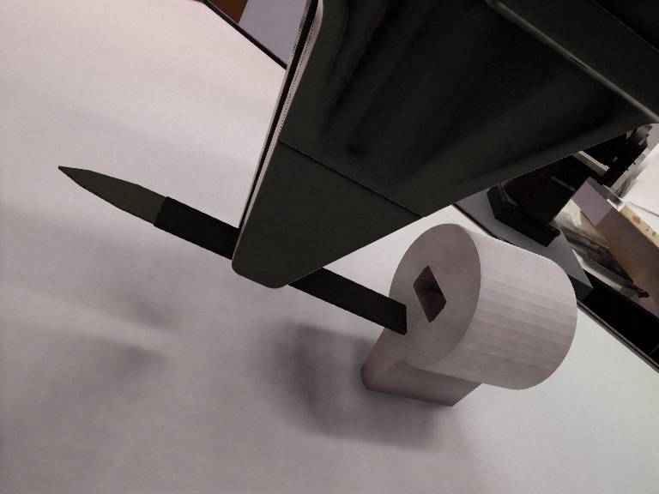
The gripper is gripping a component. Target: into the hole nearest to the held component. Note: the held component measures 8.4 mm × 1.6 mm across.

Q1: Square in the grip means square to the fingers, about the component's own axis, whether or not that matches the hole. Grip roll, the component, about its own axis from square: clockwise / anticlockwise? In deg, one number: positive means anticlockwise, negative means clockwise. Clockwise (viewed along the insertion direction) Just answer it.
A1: -13

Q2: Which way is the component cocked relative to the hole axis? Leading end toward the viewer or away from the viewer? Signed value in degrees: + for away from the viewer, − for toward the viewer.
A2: -6

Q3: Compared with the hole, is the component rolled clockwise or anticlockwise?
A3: clockwise

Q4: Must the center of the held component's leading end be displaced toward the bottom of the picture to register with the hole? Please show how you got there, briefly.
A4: Leading end at (405, 320), hole at (428, 293)
Gap along the axis ≈ 4.9 mm
Pushed straight in, it lands at (422, 325)
Its miss has a component of 32.2 px toward the bottom of the picture
Scale that way ≈ 4.21 px/mm
Offset = 32.2 / 4.21 = 7.6 mm
Answer: no
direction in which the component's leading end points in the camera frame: [0.86, 0.41, 0.30]
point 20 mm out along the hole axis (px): (358, 272)
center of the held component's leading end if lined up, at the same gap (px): (412, 288)
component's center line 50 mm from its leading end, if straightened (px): (198, 264)
